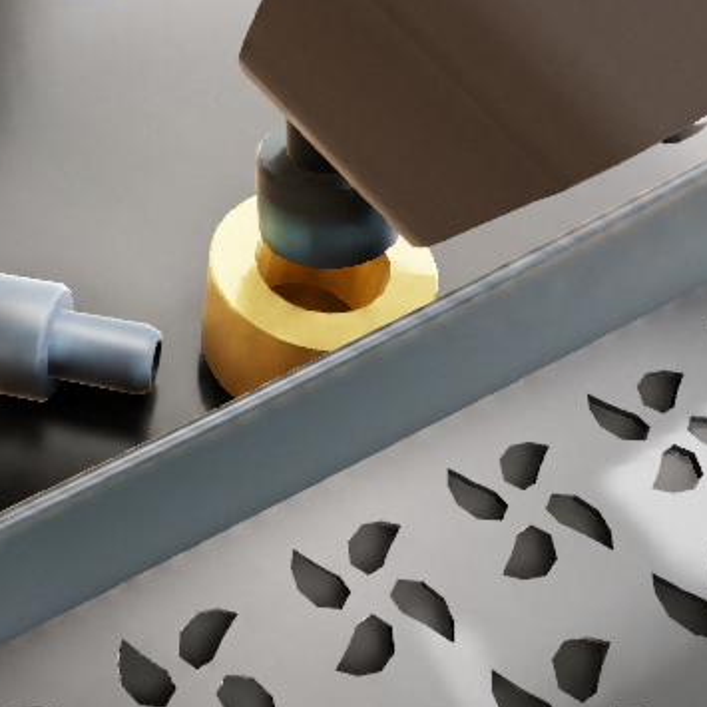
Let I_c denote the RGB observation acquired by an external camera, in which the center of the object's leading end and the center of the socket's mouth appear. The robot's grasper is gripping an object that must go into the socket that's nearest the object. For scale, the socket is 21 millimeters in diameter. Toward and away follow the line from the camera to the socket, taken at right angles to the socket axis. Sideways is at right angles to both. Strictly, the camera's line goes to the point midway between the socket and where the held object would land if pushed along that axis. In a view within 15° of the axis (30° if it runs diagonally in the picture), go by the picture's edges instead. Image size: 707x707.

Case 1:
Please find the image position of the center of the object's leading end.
(328, 226)

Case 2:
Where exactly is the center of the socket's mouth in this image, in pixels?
(322, 260)

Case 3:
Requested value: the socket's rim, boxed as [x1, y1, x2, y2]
[255, 213, 390, 313]

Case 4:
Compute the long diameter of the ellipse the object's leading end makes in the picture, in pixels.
142 px

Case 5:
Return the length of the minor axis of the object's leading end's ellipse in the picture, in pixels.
89 px

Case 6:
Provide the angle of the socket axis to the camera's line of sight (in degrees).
42.7°

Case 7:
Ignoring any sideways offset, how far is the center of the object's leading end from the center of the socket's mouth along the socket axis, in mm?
10 mm

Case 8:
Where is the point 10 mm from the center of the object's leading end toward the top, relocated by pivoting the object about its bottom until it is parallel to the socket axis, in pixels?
(343, 176)

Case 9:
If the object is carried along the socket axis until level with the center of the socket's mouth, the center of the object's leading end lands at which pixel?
(316, 268)

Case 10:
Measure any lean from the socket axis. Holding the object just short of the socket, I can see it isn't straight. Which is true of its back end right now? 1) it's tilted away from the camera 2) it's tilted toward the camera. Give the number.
1

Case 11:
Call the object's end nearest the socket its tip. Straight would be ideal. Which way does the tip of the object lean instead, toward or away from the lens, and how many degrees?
Toward the lens, 3.4°

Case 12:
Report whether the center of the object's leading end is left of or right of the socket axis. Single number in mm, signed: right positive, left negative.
-1

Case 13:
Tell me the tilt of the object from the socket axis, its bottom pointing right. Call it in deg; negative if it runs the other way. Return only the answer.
10.8

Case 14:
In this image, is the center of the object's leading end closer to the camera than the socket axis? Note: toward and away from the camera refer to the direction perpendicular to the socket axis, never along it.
Yes

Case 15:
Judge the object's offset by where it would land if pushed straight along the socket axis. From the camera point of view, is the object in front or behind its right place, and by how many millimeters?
In front, 2 mm
